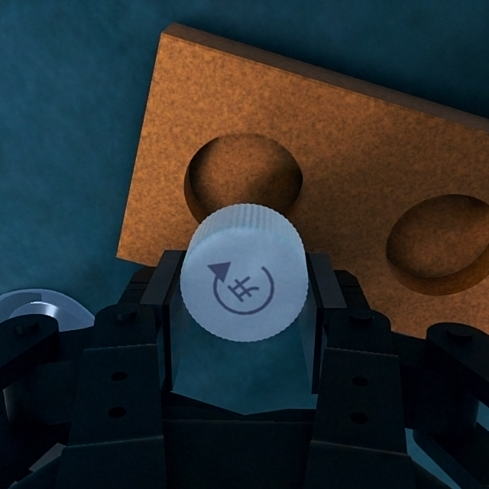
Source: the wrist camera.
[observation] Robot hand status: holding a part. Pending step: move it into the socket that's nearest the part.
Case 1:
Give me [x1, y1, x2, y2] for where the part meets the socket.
[120, 110, 410, 400]
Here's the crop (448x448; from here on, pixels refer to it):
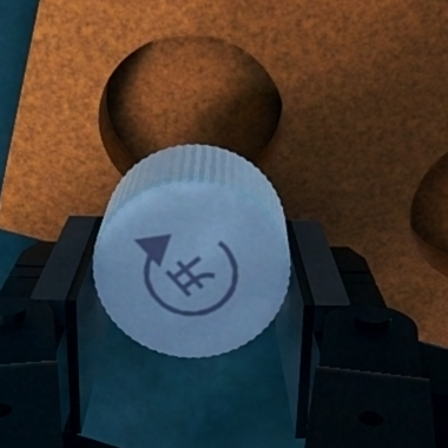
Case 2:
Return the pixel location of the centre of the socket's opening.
(190, 124)
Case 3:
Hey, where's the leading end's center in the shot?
(195, 229)
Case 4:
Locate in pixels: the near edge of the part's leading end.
(205, 143)
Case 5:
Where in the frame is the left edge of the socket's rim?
(98, 113)
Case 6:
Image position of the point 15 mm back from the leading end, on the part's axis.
(191, 264)
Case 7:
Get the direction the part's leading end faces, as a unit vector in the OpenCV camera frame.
[0.04, -0.35, 0.94]
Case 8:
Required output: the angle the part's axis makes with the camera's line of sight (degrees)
22°
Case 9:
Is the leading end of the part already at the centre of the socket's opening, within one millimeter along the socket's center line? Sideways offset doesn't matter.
No
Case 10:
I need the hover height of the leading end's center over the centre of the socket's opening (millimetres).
24.0 mm
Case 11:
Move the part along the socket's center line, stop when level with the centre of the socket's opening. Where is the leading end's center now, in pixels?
(201, 169)
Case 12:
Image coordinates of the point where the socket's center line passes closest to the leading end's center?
(183, 180)
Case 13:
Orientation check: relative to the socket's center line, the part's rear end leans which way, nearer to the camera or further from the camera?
Nearer
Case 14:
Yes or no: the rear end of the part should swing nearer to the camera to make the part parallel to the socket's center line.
No
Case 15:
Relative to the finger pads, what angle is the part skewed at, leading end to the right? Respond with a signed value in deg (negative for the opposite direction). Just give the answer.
1
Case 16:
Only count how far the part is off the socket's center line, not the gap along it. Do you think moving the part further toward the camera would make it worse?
No
